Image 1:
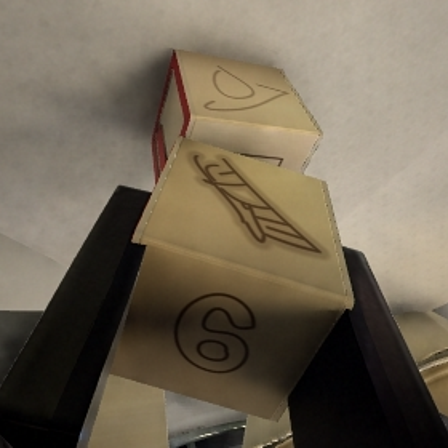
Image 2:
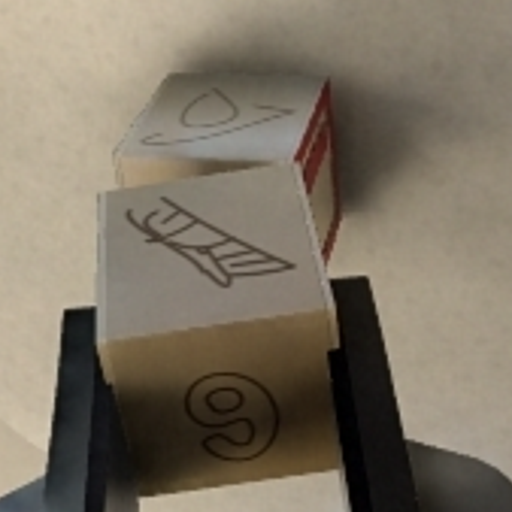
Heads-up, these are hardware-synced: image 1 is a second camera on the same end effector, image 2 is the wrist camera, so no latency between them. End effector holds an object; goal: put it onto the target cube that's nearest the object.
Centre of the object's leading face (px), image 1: (230, 215)
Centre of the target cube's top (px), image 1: (238, 179)
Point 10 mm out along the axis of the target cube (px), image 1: (249, 213)
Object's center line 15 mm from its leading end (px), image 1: (223, 267)
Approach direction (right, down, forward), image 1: [-0.19, -0.62, 0.76]
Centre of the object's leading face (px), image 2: (211, 251)
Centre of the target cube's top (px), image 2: (211, 238)
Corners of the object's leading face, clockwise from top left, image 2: (98, 189), (298, 159), (316, 309), (131, 336)
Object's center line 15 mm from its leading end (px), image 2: (220, 324)
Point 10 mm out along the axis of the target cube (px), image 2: (193, 276)
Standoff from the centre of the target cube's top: 7.8 mm
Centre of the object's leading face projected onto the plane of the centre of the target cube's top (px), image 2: (225, 222)
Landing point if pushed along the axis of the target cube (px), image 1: (222, 188)
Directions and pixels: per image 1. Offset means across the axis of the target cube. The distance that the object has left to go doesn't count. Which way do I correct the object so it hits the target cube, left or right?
right
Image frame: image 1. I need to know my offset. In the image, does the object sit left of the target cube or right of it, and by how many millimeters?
Left of it, 4.0 mm
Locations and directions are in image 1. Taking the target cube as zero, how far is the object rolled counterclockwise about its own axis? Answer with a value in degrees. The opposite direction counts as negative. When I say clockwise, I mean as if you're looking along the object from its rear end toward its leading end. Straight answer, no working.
0
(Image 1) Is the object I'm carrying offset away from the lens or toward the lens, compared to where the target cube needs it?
It's offset away from the lens.
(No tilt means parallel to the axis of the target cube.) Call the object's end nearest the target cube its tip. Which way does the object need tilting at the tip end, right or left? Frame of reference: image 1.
Left
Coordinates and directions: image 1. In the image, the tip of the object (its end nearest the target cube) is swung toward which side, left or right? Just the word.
right
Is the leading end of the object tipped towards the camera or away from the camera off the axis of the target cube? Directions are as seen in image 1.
Away
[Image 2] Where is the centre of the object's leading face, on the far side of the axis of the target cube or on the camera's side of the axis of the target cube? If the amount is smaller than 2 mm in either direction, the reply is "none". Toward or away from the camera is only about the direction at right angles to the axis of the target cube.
Camera's side
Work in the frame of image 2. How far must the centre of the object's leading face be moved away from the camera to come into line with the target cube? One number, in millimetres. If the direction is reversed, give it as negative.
4.1
